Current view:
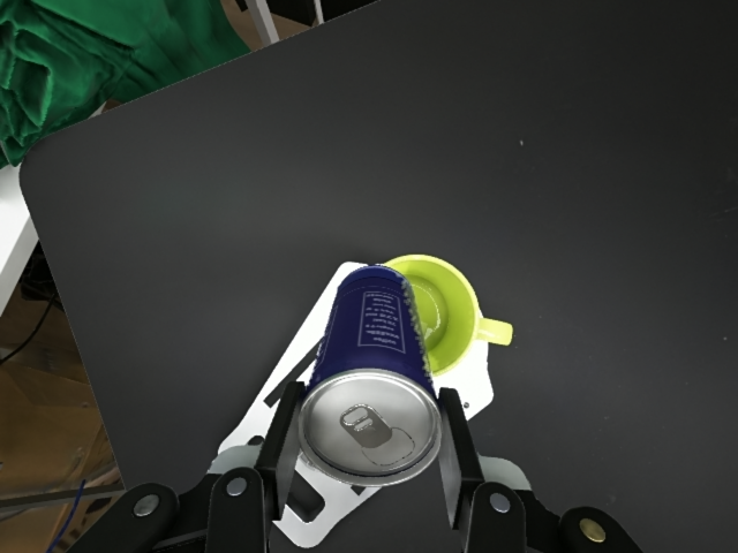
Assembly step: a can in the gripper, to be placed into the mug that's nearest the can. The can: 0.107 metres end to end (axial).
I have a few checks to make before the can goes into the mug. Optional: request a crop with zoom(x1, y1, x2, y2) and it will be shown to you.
zoom(190, 130, 550, 490)
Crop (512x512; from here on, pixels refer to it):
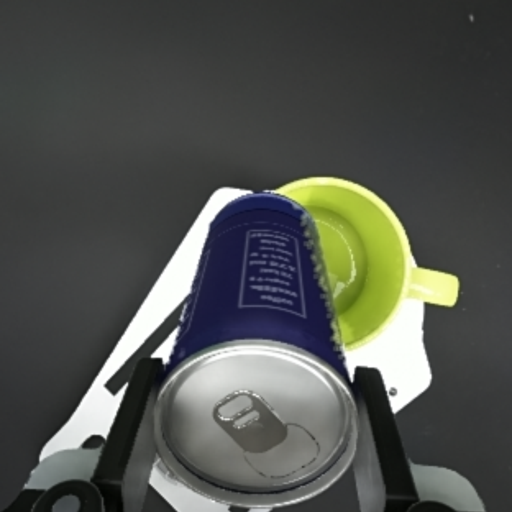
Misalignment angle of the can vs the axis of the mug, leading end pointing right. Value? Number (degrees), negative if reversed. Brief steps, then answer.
Leading end at (262, 244)
50 mm back along its center line: (260, 306)
If it were straight, that would be at (262, 239)
The difference has a component of 2.6 px left
At about 2.91 px/mm, that's 2.6 / 2.91 = 0.9 mm
Its back end leans asin(0.9 / 50) = 1° that way, so its leading end points right
Answer: +1
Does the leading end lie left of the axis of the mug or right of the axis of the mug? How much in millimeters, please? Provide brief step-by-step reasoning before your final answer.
Leading end at (262, 244), mug at (323, 264)
Gap along the axis ≈ 21.0 mm
Pushed straight in, it lands at (262, 246)
Its miss has a component of 60.3 px left
Scale that way ≈ 2.08 px/mm
Offset = 60.3 / 2.08 = 29.0 mm
Answer: 29.0 mm left
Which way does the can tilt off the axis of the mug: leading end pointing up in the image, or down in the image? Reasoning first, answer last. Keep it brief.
Leading end at (262, 244)
50 mm back along its center line: (260, 306)
If it were straight, that would be at (262, 239)
The difference has a component of 67.0 px down in the image
At about 2.94 px/mm, that's 67.0 / 2.94 = 22.8 mm
Its back end leans asin(22.8 / 50) = 27° that way, so its leading end points up in the image
Answer: Up
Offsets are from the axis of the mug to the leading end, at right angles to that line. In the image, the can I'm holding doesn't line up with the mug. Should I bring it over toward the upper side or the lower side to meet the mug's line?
lower
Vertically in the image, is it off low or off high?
High
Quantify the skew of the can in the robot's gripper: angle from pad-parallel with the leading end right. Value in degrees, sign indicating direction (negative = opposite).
0
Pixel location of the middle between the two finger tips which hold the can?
(257, 383)
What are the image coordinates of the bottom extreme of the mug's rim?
(324, 349)
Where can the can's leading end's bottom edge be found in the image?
(263, 294)
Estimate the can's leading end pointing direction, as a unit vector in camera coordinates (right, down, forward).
[0.03, -0.36, 0.93]
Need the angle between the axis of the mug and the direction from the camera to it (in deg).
7
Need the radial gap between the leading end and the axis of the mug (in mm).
30.3
